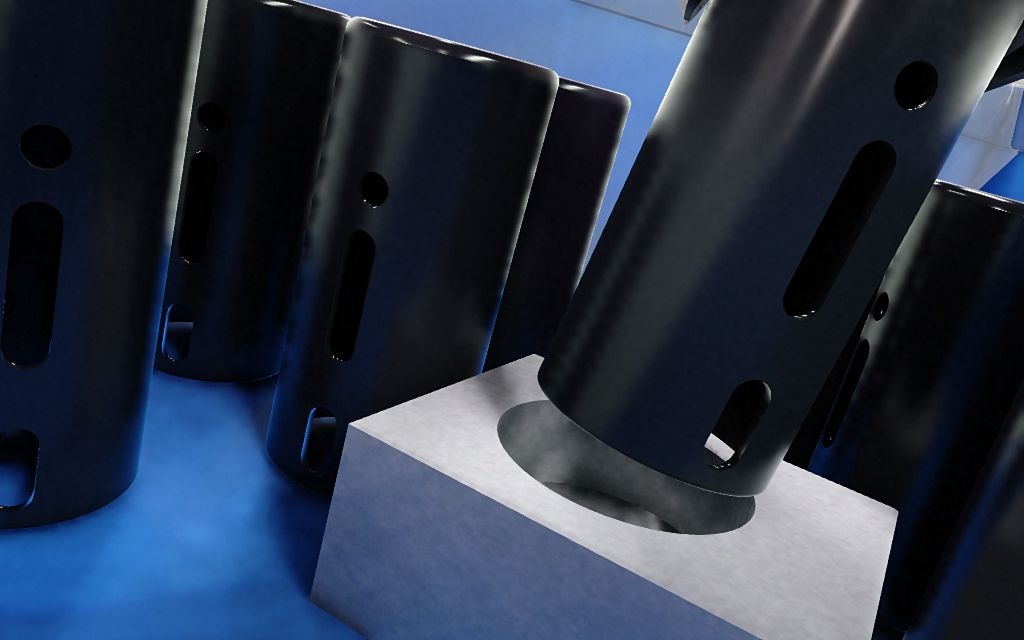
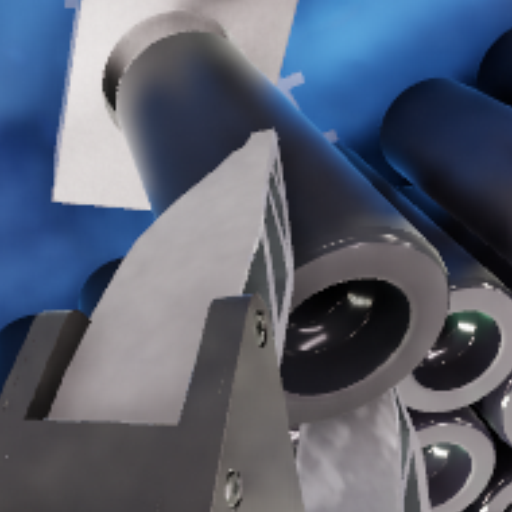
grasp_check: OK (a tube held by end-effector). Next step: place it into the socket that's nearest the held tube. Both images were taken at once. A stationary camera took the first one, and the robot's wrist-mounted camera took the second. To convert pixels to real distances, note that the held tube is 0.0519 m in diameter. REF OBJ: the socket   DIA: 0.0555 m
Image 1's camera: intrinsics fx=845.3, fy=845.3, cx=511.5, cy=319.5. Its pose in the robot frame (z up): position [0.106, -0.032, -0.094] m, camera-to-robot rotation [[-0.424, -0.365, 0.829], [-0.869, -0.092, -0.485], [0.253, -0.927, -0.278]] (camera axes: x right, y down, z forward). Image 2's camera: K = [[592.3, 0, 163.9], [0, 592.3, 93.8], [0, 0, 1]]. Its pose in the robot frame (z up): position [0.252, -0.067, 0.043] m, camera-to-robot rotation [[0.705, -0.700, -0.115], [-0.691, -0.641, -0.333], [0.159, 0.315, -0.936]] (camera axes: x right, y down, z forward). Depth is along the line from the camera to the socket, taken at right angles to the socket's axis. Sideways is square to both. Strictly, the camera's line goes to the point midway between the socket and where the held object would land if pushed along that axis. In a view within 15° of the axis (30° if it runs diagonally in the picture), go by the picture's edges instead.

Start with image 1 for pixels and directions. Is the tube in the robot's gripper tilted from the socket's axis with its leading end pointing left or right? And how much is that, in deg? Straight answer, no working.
left, 8°
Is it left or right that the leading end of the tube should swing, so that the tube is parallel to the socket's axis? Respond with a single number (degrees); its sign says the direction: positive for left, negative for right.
-8
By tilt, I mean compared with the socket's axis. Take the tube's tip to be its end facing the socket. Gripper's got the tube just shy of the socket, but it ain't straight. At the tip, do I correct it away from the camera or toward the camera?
Away
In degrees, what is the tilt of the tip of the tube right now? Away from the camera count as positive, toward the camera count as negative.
-5°
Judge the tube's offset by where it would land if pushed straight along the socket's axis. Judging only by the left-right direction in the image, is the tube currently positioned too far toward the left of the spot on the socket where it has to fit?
No
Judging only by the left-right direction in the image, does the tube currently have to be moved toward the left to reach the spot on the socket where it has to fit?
Yes
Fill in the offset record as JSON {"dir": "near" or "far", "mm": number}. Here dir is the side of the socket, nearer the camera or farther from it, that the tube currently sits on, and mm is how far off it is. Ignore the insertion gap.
{"dir": "far", "mm": 2.0}
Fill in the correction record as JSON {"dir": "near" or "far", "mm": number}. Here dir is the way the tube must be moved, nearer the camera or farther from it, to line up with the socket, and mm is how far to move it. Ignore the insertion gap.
{"dir": "near", "mm": 2.0}
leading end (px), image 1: (649, 427)
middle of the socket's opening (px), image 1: (625, 458)
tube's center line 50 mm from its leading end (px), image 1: (759, 207)
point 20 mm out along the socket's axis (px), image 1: (653, 372)
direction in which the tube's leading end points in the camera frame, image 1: [-0.40, 0.89, 0.22]
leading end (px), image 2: (186, 97)
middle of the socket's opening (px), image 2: (176, 84)
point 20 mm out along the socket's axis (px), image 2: (187, 102)
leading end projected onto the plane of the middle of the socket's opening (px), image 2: (182, 91)
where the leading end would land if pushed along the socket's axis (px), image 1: (638, 459)
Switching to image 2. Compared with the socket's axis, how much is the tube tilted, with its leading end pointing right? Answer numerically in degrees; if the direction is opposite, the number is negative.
-1
